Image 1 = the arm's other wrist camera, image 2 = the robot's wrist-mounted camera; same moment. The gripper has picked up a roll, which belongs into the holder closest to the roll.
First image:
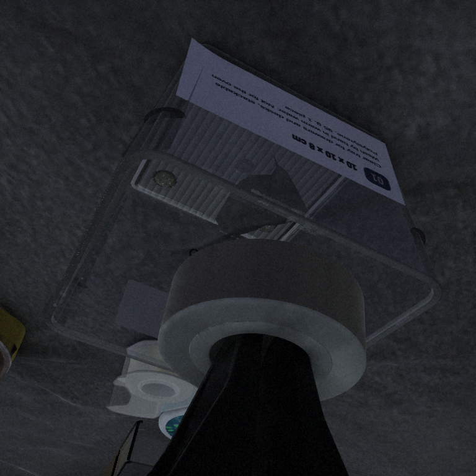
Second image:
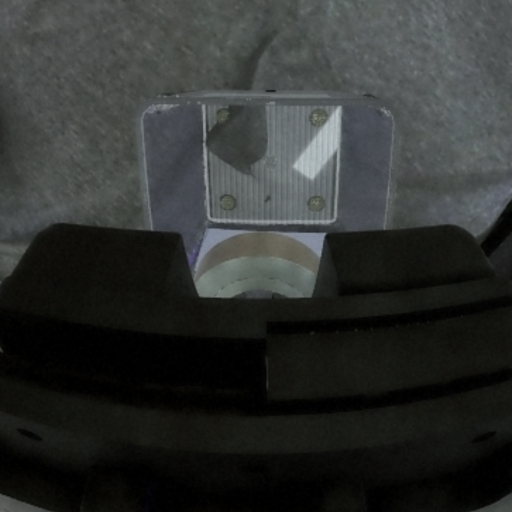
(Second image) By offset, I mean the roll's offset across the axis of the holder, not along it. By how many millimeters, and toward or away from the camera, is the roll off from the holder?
25 mm away from the camera.
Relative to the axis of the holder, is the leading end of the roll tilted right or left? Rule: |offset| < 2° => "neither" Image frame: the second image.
neither
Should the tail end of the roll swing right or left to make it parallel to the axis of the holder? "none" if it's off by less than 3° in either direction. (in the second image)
none
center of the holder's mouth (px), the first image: [224, 311]
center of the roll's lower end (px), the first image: [266, 301]
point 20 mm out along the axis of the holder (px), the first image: [216, 367]
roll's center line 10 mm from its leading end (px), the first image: [262, 332]
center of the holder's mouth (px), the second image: [266, 223]
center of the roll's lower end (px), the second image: [261, 288]
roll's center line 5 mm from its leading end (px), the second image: [261, 295]
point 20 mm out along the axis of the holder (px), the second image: [264, 250]
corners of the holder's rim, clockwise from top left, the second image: [139, 103], [395, 105], [374, 312], [162, 308]
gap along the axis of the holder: 10 mm
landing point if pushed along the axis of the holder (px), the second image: [262, 274]
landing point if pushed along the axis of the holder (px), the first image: [268, 274]
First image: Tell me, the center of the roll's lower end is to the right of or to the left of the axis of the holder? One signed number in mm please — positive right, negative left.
12
